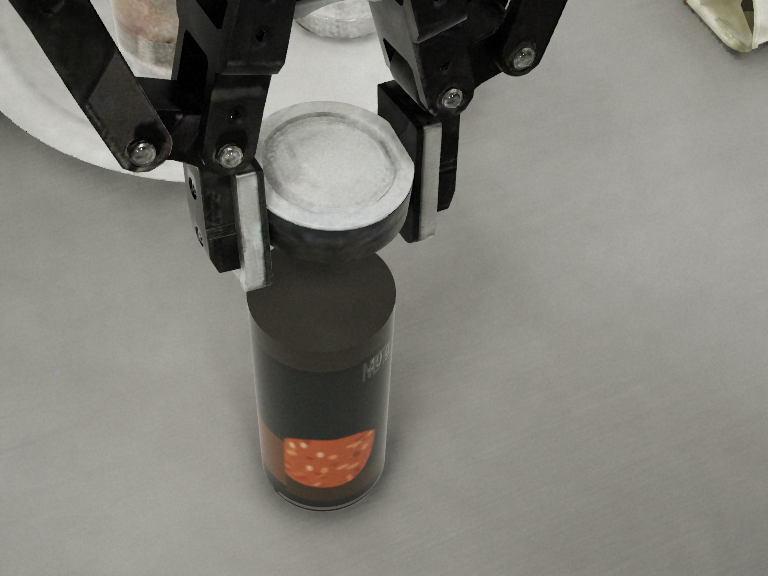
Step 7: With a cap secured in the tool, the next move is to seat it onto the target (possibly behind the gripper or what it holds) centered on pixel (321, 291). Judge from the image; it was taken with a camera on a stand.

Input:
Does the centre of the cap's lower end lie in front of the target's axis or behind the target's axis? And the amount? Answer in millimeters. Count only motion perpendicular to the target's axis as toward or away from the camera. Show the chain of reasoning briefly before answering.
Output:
Bottom at (325, 197), target at (321, 291)
Gap along the axis ≈ 38.1 mm
Pushed straight on, it lands at (326, 294)
Its miss has a component of 3.3 px toward the viewer
Scale that way ≈ 2.94 px/mm
Offset = 3.3 / 2.94 = 1.1 mm
So: in front, 1.1 mm

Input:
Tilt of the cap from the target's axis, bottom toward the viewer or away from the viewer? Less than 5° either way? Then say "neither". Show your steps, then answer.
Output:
Bottom at (325, 197)
10 mm back along its center line: (328, 169)
If it were straight, that would be at (325, 168)
The difference has a component of 0.8 px toward the viewer
At about 3.07 px/mm, that's 0.8 / 3.07 = 0.3 mm
Its back end leans asin(0.3 / 10) = 2° that way, so its bottom points away from the viewer
So: neither

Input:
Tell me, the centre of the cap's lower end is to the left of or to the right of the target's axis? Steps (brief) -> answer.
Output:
Bottom at (325, 197), target at (321, 291)
Gap along the axis ≈ 38.1 mm
Pushed straight on, it lands at (326, 294)
Its miss has a component of 4.4 px to the right
Scale that way ≈ 3.74 px/mm
Offset = 4.4 / 3.74 = 1.2 mm
So: right

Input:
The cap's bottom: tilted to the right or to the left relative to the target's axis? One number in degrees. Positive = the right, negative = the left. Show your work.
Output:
Bottom at (325, 197)
10 mm back along its center line: (328, 169)
If it were straight, that would be at (325, 168)
The difference has a component of 3.0 px to the right
At about 4.25 px/mm, that's 3.0 / 4.25 = 0.7 mm
Its back end leans asin(0.7 / 10) = 4° that way, so its bottom points to the left
So: -4
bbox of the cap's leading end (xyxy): [241, 137, 407, 263]
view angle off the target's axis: 38°
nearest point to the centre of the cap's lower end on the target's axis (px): (320, 194)
